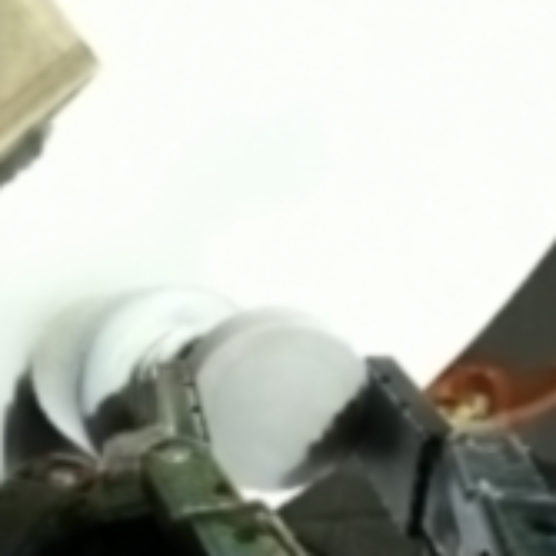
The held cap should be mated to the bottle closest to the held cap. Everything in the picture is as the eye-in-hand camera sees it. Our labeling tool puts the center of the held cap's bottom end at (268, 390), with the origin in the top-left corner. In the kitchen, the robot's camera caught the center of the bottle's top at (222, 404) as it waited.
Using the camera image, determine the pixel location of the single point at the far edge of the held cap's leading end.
(348, 418)

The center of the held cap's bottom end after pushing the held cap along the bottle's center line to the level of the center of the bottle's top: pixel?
(246, 385)

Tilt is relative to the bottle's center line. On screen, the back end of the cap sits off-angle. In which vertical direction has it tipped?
Down

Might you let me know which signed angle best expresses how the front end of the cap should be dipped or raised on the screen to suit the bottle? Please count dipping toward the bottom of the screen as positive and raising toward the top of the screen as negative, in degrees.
+21°

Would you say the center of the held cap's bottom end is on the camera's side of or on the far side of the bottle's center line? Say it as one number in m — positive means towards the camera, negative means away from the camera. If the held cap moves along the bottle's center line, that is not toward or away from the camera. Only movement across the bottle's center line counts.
-0.0047

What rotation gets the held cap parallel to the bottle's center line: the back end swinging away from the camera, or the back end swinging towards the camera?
away
